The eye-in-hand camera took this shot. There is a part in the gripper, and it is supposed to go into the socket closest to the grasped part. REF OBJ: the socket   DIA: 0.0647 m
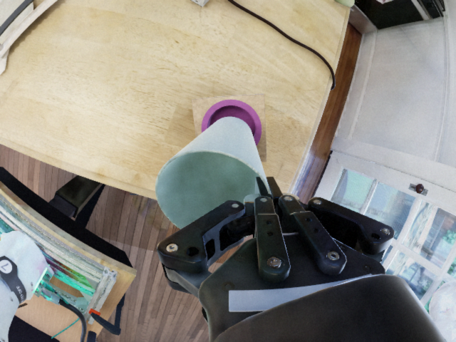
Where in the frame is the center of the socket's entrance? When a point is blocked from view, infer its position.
x=231, y=129
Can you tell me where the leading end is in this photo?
x=230, y=137
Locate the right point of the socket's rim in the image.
x=255, y=130
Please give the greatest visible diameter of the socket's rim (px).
49 px
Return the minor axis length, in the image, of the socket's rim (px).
47 px
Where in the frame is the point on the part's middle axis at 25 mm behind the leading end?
x=228, y=145
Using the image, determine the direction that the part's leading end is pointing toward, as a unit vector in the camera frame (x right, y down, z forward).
[0.13, -0.53, 0.84]
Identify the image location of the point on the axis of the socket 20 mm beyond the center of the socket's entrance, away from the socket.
x=229, y=132
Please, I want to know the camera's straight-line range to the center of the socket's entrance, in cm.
26.9 cm
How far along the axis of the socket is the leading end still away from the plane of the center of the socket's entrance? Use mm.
Hard to tell when looking along the axis: roughly 0 to 27 mm. A side view would help.
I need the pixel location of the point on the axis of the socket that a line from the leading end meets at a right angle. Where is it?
x=230, y=131
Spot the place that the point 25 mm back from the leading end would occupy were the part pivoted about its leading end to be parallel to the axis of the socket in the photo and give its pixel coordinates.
x=228, y=141
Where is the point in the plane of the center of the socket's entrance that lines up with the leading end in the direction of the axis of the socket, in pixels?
x=231, y=135
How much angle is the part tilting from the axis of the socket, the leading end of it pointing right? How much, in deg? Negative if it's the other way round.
1
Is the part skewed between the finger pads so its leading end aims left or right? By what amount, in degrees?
Right, 8°
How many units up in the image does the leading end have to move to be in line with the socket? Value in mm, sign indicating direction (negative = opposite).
7.6
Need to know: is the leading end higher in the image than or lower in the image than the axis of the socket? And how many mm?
Lower, 7.6 mm
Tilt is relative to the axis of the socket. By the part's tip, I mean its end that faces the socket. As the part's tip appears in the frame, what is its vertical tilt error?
Tip tilted up
